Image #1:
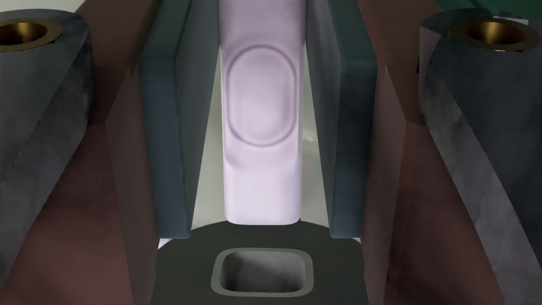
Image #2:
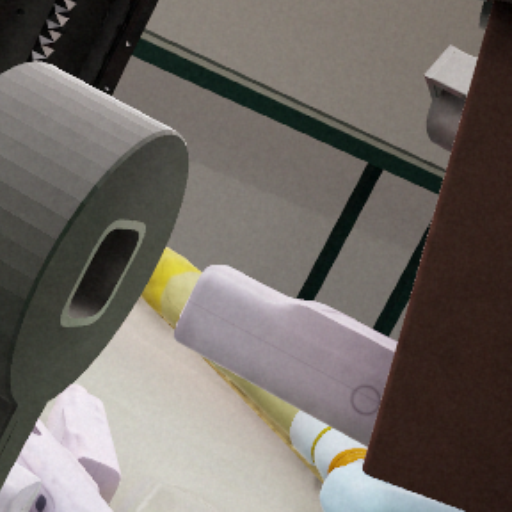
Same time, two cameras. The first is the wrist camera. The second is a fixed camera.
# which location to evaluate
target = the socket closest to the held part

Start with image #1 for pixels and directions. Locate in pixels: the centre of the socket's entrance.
(263, 271)
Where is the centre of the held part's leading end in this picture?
(263, 211)
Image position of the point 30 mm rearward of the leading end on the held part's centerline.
(262, 54)
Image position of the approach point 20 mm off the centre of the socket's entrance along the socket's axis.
(263, 179)
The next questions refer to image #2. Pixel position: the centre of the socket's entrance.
(104, 273)
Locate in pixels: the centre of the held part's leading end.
(197, 299)
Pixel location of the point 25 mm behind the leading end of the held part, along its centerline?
(347, 380)
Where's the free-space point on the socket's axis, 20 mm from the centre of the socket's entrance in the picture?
(214, 338)
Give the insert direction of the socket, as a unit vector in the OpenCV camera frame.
[-0.81, -0.46, 0.37]
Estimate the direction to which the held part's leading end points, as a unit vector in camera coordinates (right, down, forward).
[-0.82, -0.43, 0.37]
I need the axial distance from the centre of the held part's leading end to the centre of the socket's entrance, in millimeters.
15.0 mm
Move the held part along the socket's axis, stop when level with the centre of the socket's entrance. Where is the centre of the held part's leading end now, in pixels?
(115, 251)
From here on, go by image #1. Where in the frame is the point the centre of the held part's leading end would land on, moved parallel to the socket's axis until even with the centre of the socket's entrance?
(263, 281)
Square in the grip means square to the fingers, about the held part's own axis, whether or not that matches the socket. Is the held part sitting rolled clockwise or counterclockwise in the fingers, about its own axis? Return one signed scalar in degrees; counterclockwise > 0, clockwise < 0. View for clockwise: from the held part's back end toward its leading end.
-1
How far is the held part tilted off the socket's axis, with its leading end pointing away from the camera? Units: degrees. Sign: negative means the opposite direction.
2
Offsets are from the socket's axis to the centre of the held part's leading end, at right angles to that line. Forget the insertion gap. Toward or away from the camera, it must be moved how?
Away from the camera
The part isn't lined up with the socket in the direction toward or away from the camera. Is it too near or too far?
Too near
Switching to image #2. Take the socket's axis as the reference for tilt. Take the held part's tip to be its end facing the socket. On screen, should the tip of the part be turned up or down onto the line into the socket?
up
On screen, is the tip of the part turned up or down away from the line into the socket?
down
